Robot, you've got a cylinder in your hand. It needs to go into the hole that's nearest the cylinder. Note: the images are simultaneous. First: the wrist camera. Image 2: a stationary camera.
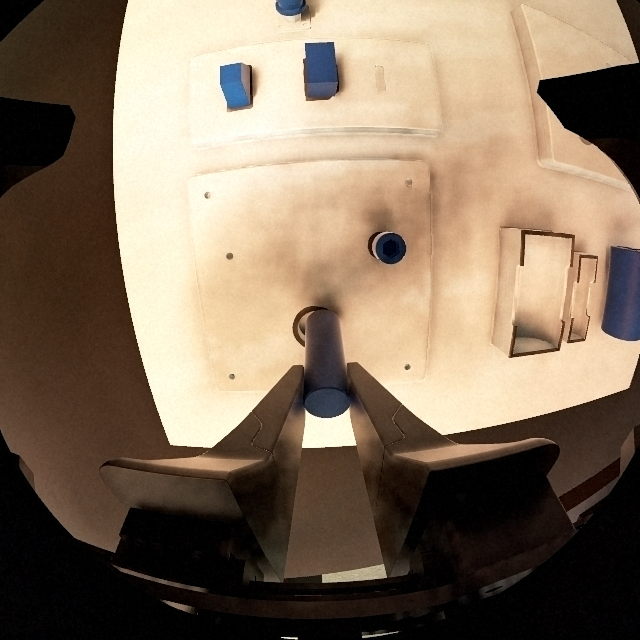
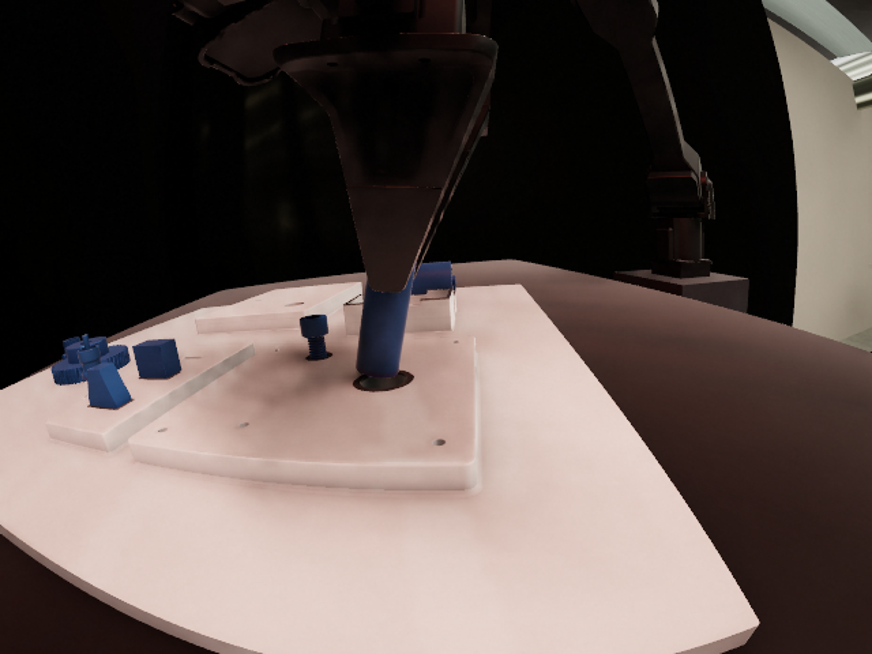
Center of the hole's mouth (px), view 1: (315, 328)
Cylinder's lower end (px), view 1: (323, 323)
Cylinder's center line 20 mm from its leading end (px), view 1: (324, 350)
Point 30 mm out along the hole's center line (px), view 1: (315, 355)
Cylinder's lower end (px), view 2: (376, 370)
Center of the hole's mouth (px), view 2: (383, 379)
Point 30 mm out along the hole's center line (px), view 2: (374, 297)
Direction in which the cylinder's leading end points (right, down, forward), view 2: [-0.17, 0.95, 0.26]
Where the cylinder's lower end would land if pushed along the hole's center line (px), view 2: (377, 376)
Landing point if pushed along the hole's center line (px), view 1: (323, 322)
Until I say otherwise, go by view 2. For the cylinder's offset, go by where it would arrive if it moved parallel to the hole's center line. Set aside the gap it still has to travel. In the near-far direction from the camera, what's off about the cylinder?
It's too far from the camera.
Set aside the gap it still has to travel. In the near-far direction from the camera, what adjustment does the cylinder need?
Move it nearer the camera.
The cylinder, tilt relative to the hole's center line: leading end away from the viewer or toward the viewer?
Away
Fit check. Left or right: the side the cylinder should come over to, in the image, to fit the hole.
Right
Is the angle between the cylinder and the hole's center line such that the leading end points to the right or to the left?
Left
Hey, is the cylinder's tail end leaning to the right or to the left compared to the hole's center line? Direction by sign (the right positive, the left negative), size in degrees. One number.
14
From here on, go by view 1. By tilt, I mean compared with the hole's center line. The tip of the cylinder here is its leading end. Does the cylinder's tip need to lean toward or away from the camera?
It needs to lean away from the camera.
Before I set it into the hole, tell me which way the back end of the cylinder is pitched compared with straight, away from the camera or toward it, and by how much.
Away from the camera by 15°
